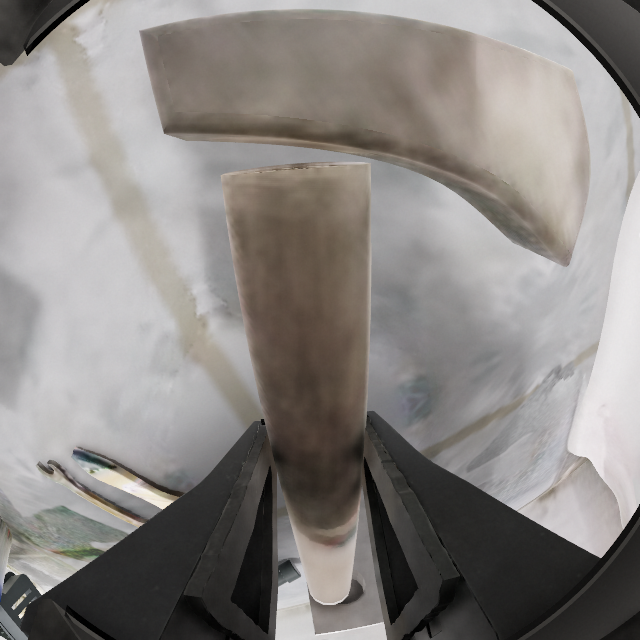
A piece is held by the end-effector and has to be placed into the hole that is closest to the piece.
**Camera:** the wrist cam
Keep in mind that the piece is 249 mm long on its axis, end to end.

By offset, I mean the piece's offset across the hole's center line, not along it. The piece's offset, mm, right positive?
-9 mm
